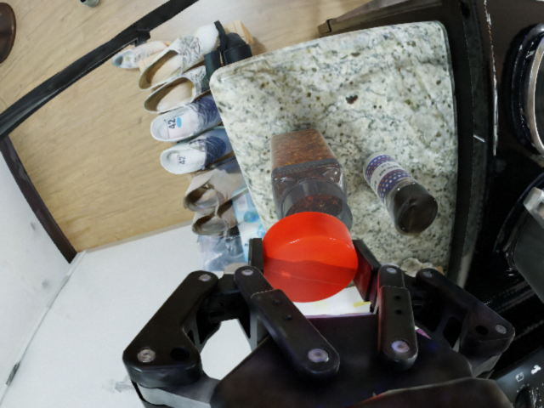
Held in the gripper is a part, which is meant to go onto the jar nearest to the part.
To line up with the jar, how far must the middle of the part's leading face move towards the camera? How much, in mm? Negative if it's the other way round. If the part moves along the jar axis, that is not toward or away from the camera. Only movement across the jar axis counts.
-5.7
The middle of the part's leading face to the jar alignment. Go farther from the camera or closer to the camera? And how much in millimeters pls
Farther, 5.7 mm
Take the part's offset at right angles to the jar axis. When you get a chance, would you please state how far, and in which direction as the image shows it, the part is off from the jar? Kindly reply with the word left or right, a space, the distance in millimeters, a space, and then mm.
left 11.0 mm
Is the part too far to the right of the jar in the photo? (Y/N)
N
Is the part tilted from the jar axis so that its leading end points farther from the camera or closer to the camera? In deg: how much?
Closer, 3.5 degrees
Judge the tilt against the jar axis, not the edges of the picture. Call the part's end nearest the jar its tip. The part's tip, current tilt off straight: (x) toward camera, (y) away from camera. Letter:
x
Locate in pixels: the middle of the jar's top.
(318, 225)
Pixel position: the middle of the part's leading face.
(306, 248)
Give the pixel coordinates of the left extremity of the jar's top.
(283, 233)
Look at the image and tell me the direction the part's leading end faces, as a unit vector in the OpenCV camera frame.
[-0.03, -0.56, 0.83]
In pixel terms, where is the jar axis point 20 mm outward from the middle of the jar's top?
(322, 243)
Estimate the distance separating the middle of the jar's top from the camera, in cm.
19.6 cm
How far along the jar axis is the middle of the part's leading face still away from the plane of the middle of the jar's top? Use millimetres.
27.8 mm
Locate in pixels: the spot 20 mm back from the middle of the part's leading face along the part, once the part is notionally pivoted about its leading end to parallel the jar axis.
(310, 270)
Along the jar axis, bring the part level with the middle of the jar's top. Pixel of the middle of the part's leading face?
(301, 222)
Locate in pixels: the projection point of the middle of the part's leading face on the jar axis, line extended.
(325, 251)
